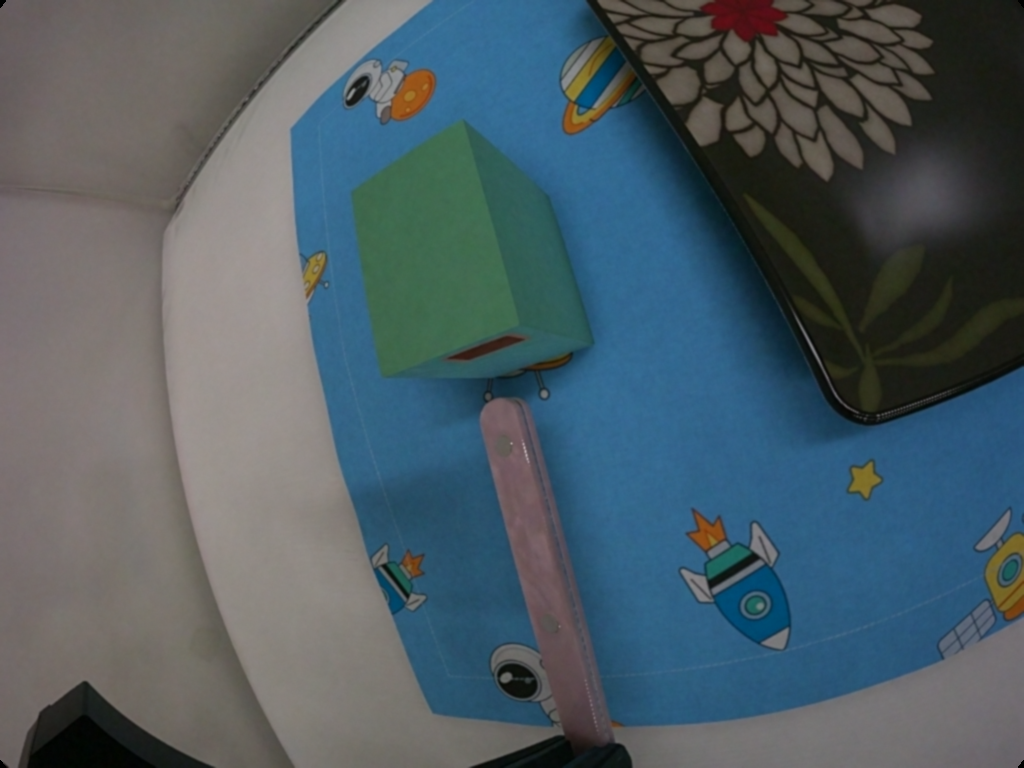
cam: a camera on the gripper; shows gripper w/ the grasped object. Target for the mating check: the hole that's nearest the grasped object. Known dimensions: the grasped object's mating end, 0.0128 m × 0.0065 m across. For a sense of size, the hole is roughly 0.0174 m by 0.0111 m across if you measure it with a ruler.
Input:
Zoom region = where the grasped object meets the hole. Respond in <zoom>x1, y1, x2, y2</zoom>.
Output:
<zoom>330, 250, 570, 490</zoom>
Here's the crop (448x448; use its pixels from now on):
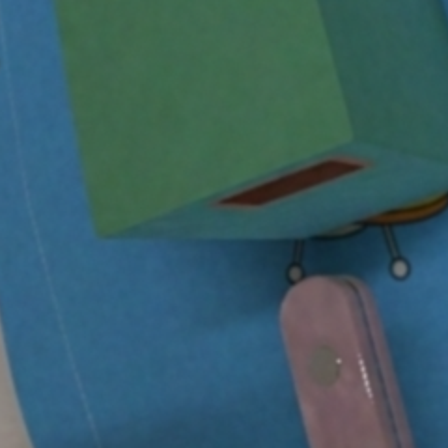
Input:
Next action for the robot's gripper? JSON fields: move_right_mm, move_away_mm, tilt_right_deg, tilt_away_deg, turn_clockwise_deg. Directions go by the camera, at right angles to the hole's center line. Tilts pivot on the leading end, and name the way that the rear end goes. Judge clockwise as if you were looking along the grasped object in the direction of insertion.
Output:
{"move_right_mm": -0.4, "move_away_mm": -5.5, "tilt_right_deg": 0, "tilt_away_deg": 7, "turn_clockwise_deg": 13}
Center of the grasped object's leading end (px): (318, 278)
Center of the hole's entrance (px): (291, 184)
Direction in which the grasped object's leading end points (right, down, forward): [-0.25, -0.94, 0.23]
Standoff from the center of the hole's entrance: 12.3 mm
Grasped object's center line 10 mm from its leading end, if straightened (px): (336, 350)
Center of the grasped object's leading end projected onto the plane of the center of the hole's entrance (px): (296, 191)
